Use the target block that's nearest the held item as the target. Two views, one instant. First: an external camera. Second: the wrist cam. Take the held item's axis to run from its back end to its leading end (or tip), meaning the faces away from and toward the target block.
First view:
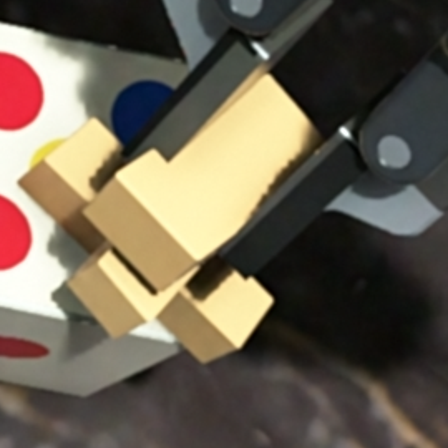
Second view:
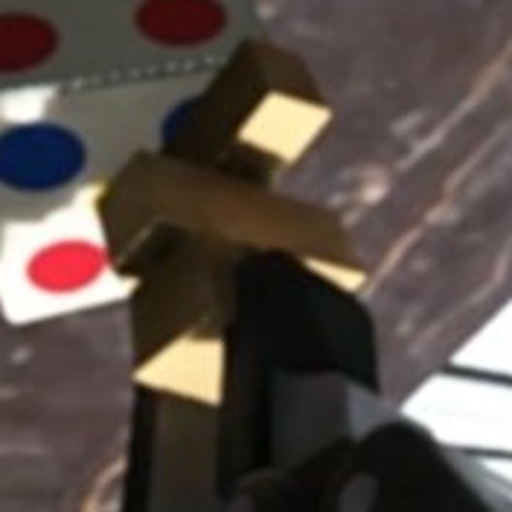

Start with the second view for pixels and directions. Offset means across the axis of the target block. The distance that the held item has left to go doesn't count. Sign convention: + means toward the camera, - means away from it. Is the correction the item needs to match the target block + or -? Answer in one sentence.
The correction is +.
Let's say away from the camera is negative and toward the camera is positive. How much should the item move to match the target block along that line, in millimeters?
+2.5 mm
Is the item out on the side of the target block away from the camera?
Yes
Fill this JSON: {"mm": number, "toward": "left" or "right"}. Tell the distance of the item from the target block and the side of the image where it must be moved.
{"mm": 0.7, "toward": "right"}
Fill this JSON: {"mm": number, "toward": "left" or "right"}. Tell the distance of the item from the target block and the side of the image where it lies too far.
{"mm": 0.7, "toward": "left"}
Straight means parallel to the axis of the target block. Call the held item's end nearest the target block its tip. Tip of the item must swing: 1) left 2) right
1
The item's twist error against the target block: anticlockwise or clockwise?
The twist error is clockwise.
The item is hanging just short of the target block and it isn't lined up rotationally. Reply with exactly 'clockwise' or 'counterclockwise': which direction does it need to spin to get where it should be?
counterclockwise
